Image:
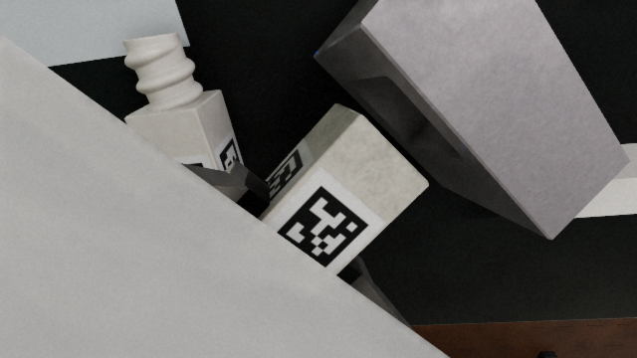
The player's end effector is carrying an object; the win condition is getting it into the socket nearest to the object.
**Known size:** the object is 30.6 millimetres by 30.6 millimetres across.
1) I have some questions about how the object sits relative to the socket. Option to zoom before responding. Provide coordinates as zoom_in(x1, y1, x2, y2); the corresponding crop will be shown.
zoom_in(270, 0, 530, 260)
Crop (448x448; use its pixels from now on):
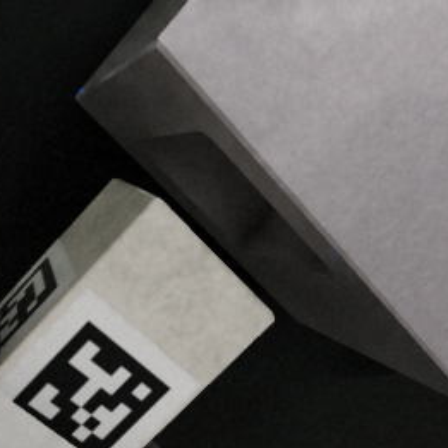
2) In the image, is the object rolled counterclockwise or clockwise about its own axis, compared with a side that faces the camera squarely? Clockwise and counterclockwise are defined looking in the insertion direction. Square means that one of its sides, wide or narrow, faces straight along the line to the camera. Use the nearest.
clockwise
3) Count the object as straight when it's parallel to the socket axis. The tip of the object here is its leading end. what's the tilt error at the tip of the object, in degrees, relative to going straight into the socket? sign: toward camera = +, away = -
+4°
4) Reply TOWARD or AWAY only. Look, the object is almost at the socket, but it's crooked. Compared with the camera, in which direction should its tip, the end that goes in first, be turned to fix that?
AWAY
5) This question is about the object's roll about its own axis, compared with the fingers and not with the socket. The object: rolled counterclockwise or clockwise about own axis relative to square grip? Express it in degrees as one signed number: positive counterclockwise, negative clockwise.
-1
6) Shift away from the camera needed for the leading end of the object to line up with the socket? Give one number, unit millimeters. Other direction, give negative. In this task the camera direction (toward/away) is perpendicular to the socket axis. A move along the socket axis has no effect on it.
-0.5
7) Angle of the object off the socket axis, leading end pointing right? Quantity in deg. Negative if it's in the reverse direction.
3
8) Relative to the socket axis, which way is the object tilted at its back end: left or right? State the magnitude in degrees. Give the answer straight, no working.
left, 3 deg
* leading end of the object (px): (189, 240)
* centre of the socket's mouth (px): (224, 202)
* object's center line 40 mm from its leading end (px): (44, 391)
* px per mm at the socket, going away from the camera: 1.5
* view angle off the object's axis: 85 deg
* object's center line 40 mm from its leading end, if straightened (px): (48, 401)
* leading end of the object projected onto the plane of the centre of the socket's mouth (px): (222, 201)
